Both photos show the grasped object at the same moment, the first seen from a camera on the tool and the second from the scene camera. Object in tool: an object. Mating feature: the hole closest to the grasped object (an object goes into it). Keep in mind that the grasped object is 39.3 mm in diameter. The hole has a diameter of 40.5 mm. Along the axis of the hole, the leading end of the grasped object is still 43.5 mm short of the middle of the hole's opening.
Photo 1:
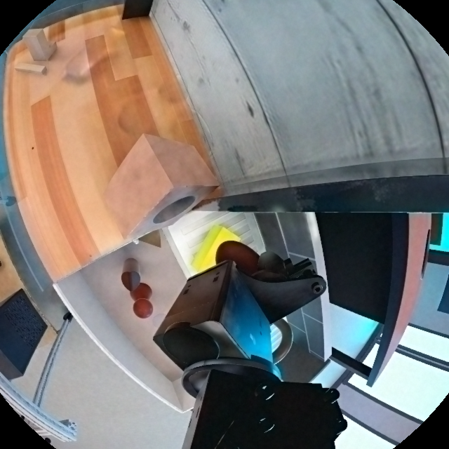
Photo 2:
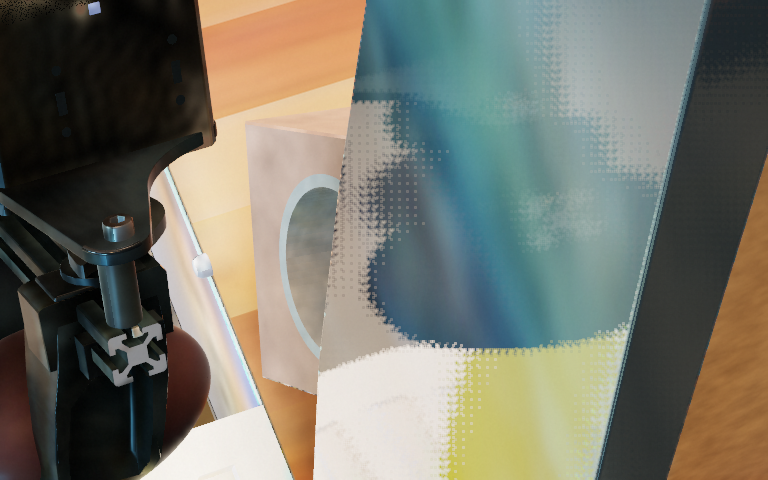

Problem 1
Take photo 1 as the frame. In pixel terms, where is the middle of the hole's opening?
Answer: [174, 210]

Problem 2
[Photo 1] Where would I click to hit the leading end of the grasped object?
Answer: [221, 243]

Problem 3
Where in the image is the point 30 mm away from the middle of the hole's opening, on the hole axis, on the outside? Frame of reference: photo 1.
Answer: [193, 241]

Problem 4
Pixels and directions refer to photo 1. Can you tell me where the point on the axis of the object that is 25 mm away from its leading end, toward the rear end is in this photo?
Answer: [239, 267]

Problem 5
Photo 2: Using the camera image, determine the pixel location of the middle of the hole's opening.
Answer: [331, 273]

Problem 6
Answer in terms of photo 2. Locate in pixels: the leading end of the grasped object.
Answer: [203, 358]

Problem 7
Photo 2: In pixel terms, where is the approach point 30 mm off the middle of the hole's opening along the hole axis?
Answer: [218, 294]

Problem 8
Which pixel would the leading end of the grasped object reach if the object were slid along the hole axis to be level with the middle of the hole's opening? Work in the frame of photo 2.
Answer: [371, 324]

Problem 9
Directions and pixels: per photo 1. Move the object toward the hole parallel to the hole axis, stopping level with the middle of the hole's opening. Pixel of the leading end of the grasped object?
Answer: [193, 198]

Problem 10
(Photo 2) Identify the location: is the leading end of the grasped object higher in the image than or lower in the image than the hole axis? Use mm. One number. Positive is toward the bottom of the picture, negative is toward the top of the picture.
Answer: 13.2

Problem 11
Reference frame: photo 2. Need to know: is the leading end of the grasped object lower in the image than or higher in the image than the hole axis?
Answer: lower

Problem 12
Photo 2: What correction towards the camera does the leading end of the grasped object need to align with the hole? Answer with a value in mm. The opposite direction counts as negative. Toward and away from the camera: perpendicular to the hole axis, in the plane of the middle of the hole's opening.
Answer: -13.2

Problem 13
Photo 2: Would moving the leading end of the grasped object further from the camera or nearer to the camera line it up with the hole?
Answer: further

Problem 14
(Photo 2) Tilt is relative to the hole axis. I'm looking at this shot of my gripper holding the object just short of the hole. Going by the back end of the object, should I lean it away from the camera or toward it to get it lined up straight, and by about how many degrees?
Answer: Toward the camera, 5°

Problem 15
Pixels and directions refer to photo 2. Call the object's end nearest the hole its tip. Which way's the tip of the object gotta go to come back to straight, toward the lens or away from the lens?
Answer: Away
